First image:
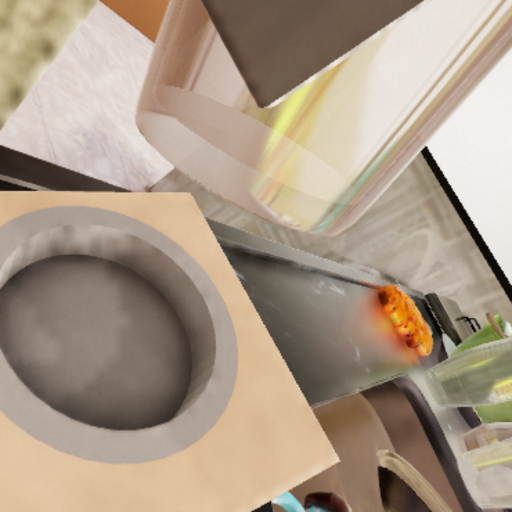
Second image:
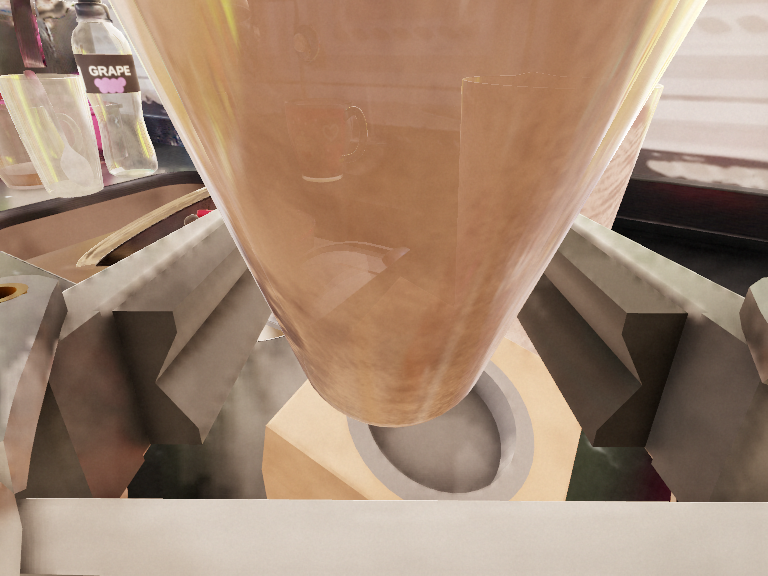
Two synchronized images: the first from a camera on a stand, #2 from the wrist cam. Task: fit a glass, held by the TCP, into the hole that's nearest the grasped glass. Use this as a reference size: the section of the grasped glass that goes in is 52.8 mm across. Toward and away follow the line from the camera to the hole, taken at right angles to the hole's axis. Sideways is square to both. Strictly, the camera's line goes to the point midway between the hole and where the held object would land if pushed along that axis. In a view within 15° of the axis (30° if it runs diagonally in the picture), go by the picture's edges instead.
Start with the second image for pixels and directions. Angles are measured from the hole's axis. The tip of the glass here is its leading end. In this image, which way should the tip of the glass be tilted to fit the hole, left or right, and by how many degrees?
Left, 8 degrees
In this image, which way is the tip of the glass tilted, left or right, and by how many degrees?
Right, 8 degrees
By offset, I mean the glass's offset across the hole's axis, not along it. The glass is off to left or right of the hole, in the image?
Left
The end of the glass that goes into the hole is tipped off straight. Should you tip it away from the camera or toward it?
toward
